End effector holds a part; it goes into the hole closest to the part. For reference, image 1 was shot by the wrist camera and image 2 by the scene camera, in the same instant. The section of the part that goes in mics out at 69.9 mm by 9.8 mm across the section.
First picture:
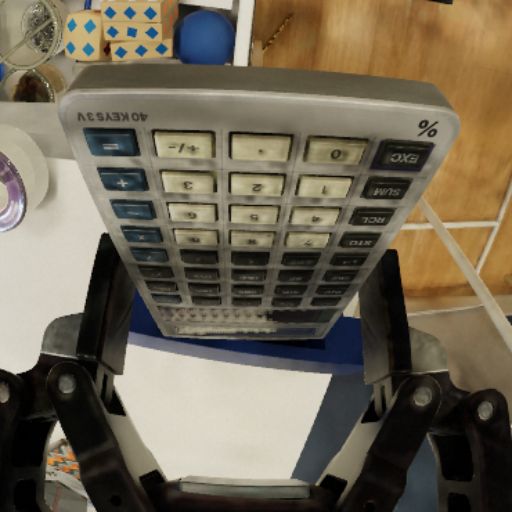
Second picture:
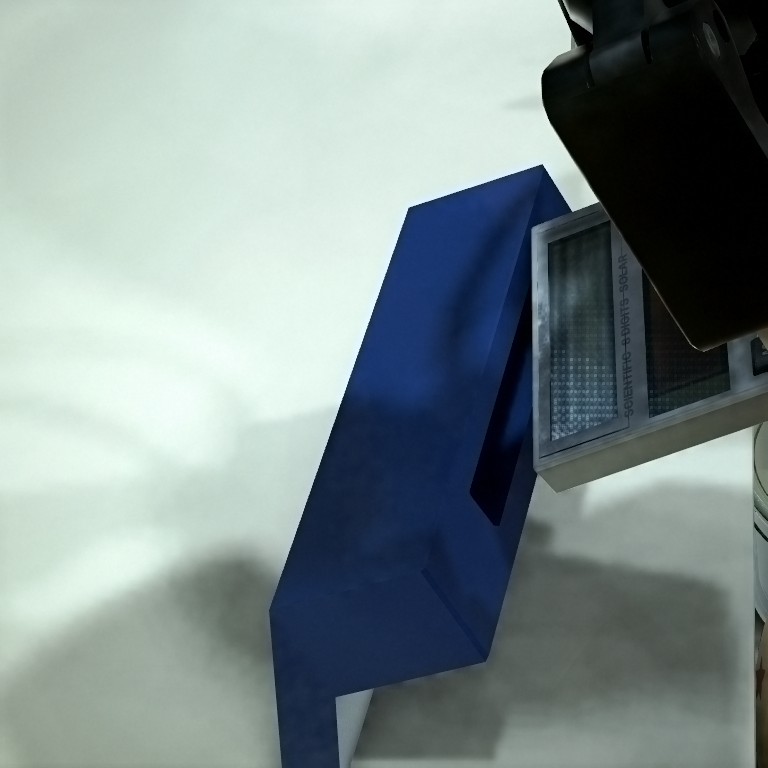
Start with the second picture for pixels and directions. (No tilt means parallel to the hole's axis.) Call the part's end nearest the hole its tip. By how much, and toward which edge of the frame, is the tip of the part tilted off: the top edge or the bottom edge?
4° toward the bottom edge
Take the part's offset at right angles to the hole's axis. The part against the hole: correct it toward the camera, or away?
toward the camera
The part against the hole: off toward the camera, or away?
away
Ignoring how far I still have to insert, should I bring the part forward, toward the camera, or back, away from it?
I should bring it forward.
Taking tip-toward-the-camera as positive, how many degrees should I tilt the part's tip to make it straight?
-9 degrees
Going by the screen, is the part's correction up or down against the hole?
The correction is down on the screen.
